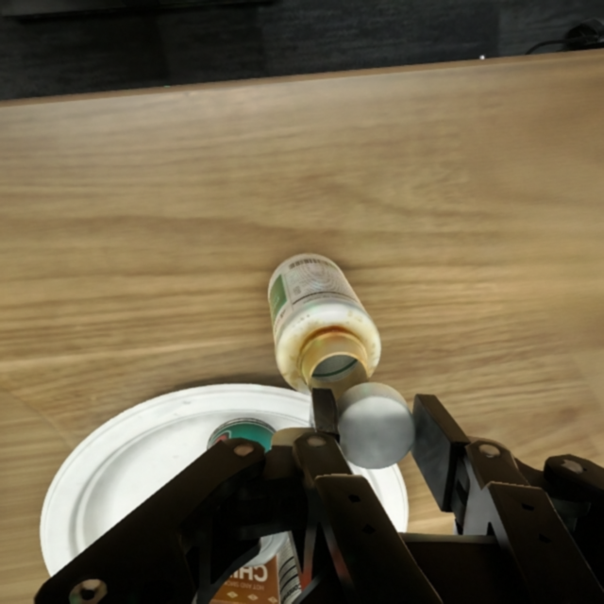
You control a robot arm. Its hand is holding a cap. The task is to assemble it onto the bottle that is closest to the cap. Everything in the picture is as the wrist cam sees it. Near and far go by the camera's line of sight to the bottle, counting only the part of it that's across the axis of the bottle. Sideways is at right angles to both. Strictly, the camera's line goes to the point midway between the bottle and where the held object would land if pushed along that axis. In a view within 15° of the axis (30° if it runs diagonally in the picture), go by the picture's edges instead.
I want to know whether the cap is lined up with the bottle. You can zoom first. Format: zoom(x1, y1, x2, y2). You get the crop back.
zoom(290, 310, 490, 510)
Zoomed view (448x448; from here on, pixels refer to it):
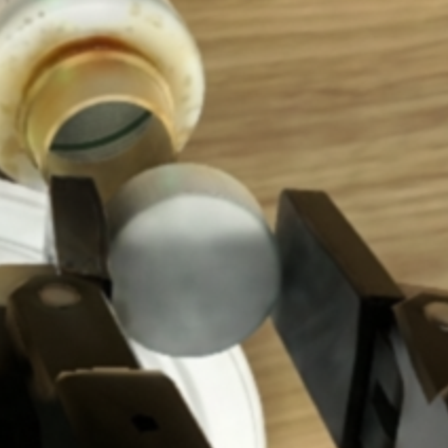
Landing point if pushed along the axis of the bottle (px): (167,217)
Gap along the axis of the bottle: 7.5 mm
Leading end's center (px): (179,244)

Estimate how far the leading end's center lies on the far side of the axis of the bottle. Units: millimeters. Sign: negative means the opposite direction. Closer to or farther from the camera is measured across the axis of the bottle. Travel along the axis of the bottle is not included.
14.6

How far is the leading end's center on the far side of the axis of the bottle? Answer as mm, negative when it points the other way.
14.6

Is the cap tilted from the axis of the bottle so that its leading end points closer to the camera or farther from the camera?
Farther

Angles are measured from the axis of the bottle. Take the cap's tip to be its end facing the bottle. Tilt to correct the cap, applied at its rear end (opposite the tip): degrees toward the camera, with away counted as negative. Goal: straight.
-10.5°
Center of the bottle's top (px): (110,157)
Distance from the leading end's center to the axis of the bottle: 15.4 mm
